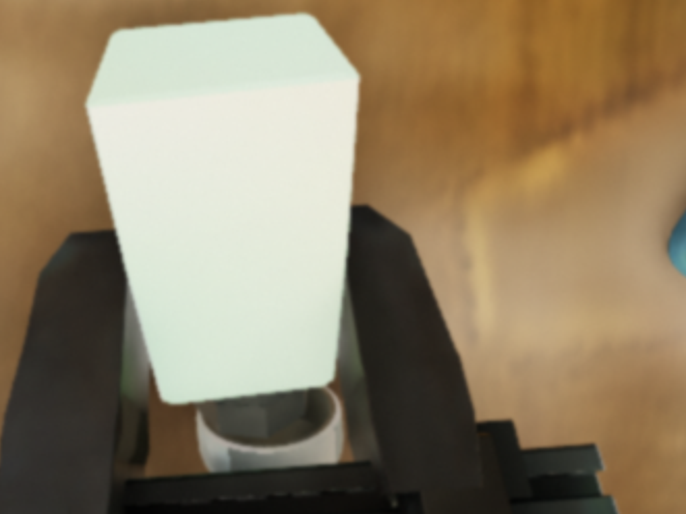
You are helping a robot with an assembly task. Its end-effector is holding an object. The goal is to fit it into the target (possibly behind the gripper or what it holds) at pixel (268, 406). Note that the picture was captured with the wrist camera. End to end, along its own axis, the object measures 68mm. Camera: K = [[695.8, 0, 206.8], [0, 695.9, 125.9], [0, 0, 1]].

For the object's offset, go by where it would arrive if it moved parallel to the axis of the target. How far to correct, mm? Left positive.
-3.0 mm
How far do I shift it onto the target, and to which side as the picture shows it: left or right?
3.0 mm to the right
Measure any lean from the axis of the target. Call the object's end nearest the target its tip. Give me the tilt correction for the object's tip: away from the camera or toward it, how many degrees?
Toward the camera, 15°
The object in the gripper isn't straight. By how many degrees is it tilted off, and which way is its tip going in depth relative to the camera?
15°, tip away from the camera
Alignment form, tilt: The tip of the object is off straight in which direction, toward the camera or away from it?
The tip is off straight by 15° away from the camera.
